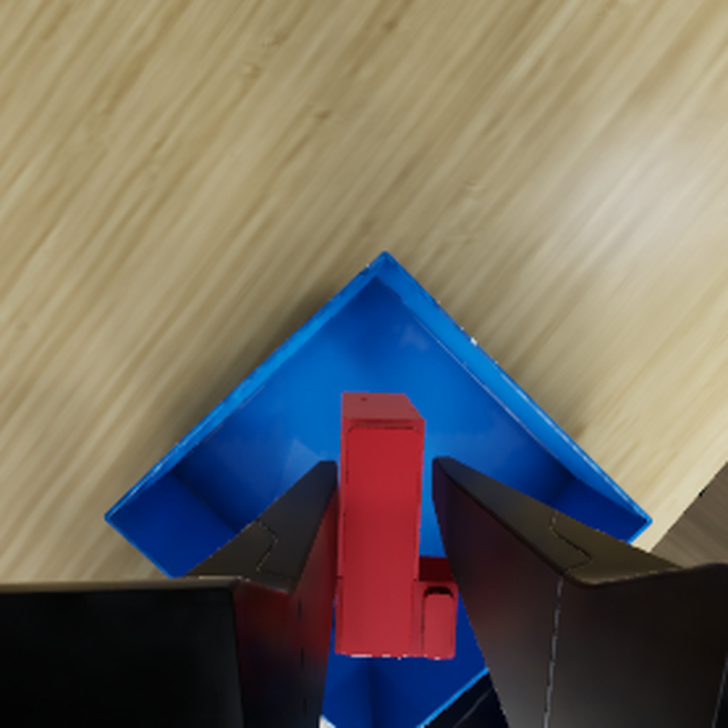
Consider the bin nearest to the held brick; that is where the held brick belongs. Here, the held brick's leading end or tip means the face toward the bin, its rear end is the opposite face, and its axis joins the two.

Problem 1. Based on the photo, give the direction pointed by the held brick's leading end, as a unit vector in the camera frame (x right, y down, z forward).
[0.01, -0.09, 1.00]
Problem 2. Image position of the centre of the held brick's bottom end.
(369, 484)
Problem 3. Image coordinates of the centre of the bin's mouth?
(378, 519)
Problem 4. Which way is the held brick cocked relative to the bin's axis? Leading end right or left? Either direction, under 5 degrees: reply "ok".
ok
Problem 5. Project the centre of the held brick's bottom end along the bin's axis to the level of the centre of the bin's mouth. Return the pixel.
(367, 471)
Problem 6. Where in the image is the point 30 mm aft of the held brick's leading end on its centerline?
(379, 543)
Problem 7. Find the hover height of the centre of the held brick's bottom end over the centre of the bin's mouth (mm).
10.2 mm
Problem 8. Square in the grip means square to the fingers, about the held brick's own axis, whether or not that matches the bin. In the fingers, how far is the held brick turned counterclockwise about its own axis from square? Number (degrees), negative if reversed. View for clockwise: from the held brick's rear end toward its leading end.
-3
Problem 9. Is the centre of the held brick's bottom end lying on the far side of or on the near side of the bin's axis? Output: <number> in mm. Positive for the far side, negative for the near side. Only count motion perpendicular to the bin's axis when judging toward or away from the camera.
-14.2
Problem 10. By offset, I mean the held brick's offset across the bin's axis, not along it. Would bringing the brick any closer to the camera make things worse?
Yes
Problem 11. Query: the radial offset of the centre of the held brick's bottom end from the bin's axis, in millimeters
14.2 mm
